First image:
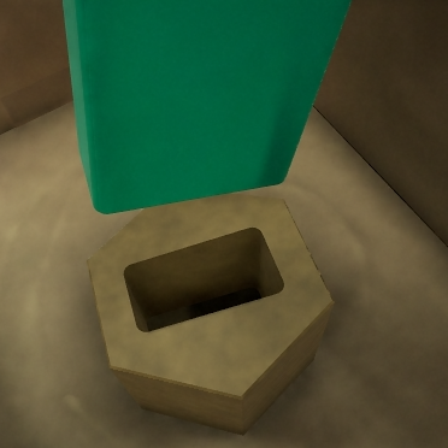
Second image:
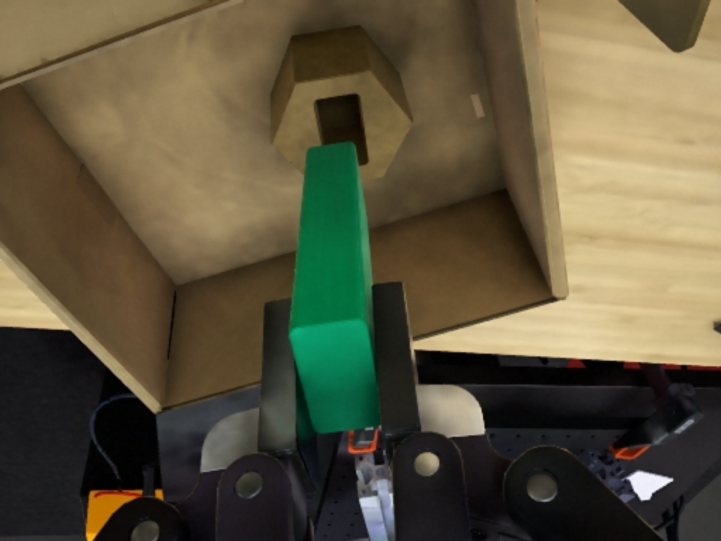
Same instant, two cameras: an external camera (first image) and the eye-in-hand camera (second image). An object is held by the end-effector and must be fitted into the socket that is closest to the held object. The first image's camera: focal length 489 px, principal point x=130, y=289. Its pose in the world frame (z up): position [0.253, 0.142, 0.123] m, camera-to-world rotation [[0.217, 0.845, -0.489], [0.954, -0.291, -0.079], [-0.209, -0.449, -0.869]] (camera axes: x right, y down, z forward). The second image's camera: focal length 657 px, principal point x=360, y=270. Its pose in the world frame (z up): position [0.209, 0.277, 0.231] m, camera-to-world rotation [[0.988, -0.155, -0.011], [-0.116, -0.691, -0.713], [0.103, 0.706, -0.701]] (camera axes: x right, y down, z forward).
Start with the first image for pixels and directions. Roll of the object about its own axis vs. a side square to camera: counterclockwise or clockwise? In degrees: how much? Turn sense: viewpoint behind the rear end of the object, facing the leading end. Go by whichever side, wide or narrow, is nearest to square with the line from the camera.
Counterclockwise, 21 degrees
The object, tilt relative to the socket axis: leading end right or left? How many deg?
Left, 13 degrees
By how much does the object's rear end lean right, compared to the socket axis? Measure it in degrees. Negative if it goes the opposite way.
+13
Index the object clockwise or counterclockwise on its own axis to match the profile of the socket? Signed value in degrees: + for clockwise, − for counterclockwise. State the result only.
+1
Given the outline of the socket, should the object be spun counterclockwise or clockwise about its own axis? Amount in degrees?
Clockwise, 1 degree
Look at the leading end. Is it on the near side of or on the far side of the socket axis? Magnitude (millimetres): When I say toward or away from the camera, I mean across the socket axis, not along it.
Far side, 4 mm
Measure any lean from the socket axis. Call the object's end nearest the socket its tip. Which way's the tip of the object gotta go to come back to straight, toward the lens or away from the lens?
Away
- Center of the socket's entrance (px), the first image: x=200, y=278
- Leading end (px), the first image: x=180, y=163
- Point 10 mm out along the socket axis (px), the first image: x=195, y=252
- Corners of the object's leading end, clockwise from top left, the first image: x=77, y=144, x=252, y=117, x=289, y=184, x=95, y=218
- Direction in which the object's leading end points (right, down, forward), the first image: [0.00, 0.54, 0.84]
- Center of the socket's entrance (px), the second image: x=342, y=133
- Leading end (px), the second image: x=337, y=186
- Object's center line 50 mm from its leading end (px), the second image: x=338, y=272
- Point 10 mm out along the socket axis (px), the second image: x=344, y=150
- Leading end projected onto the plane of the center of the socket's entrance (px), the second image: x=330, y=134
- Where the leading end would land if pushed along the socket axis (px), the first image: x=197, y=261
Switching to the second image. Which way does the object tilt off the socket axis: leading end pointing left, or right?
Right
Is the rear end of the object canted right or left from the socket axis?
Left
